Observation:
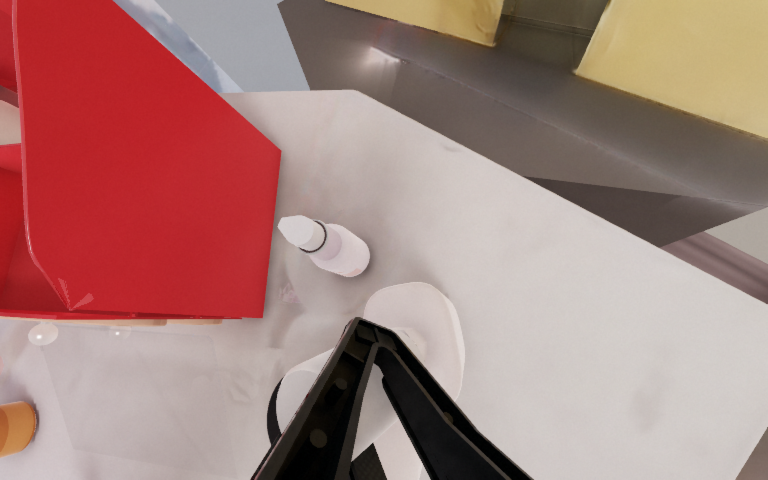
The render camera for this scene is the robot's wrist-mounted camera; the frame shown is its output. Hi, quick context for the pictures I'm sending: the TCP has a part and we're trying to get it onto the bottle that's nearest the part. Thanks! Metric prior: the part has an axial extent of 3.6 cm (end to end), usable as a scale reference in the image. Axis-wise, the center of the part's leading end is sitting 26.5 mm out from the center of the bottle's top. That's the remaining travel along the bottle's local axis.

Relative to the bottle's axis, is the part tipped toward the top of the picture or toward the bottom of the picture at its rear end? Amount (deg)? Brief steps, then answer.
Leading end at (389, 368)
10 mm back along its center line: (372, 379)
If it were straight, that would be at (382, 372)
The difference has a component of 7.6 px toward the bottom of the picture
At about 3.61 px/mm, that's 7.6 / 3.61 = 2.1 mm
Its rear end leans asin(2.1 / 10) = 12° that way, so its leading end points toward the top of the picture
Answer: 12° down
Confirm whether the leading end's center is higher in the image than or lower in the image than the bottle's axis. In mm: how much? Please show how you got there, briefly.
Leading end at (389, 368), bottle at (392, 354)
Gap along the axis ≈ 26.5 mm
Pushed straight on, it lands at (404, 358)
Its miss has a component of 3.8 px toward the bottom of the picture
Scale that way ≈ 2.67 px/mm
Offset = 3.8 / 2.67 = 1.4 mm
Answer: 1.4 mm lower
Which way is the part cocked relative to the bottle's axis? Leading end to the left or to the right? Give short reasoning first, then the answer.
Leading end at (389, 368)
10 mm back along its center line: (372, 379)
If it were straight, that would be at (382, 372)
The difference has a component of 10.5 px to the left
At about 3.3 px/mm, that's 10.5 / 3.3 = 3.2 mm
Its rear end leans asin(3.2 / 10) = 19° that way, so its leading end points to the right
Answer: right
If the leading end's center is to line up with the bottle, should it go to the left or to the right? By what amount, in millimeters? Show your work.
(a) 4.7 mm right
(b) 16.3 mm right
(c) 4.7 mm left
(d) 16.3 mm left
Leading end at (389, 368), bottle at (392, 354)
Gap along the axis ≈ 26.5 mm
Pushed straight on, it lands at (404, 358)
Its miss has a component of 11.7 px to the right
Scale that way ≈ 2.5 px/mm
Offset = 11.7 / 2.5 = 4.7 mm
Answer: c
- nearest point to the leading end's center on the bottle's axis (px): (375, 362)
